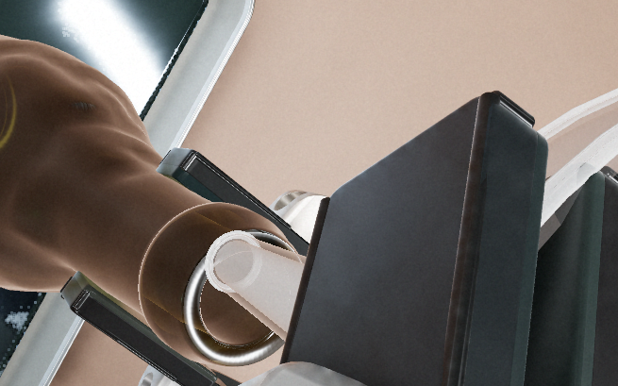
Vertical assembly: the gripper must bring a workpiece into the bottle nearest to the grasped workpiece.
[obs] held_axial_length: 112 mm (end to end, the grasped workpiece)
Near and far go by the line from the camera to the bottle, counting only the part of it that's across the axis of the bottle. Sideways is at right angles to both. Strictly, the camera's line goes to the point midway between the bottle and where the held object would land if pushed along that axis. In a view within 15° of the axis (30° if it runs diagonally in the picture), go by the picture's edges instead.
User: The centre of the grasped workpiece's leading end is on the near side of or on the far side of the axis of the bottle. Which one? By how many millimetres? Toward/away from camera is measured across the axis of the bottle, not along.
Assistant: Near side, 8.8 mm

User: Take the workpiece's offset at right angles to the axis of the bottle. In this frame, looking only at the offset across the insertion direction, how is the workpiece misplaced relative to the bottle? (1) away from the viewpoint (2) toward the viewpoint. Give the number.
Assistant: 2

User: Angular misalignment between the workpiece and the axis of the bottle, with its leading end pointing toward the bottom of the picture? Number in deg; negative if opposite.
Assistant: -0.2
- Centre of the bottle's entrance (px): [247, 299]
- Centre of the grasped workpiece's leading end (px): [232, 260]
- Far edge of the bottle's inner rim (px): [283, 320]
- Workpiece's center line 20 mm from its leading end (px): [284, 290]
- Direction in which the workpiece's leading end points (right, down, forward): [-0.50, -0.23, 0.83]
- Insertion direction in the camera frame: [-0.49, -0.22, 0.84]
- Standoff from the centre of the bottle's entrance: 2.1 mm
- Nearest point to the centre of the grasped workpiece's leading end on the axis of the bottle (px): [251, 302]
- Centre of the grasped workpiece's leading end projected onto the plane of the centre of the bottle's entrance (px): [227, 258]
